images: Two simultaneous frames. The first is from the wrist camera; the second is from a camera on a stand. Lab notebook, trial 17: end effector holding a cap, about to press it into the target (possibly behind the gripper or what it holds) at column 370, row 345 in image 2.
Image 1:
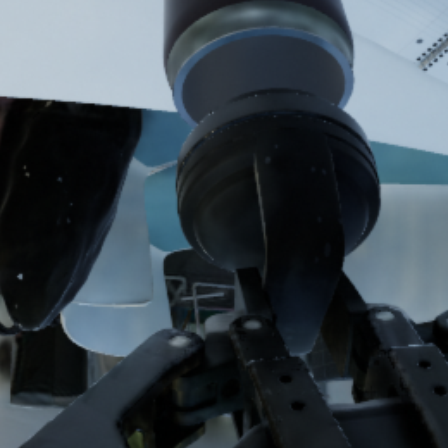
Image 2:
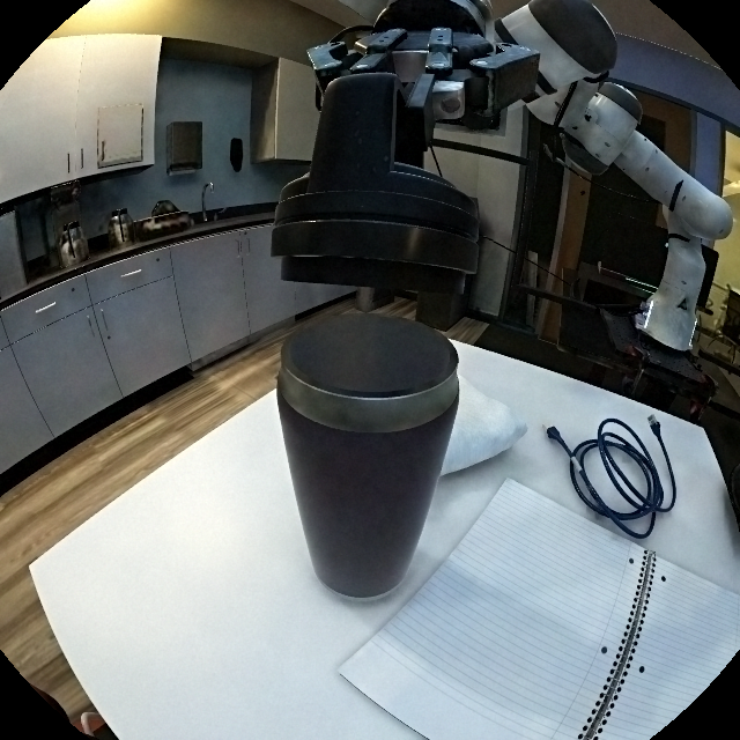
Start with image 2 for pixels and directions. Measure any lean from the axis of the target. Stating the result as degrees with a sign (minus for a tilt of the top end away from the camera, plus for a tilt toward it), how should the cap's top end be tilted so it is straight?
+14.1°
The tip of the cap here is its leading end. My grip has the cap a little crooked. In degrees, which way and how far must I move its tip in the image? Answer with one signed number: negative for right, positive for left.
-2.0°
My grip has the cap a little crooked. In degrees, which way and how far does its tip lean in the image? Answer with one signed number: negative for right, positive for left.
2.0°
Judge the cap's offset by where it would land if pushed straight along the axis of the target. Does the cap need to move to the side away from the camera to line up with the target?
Yes
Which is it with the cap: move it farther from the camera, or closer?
Move it farther from the camera, 5.5 mm.
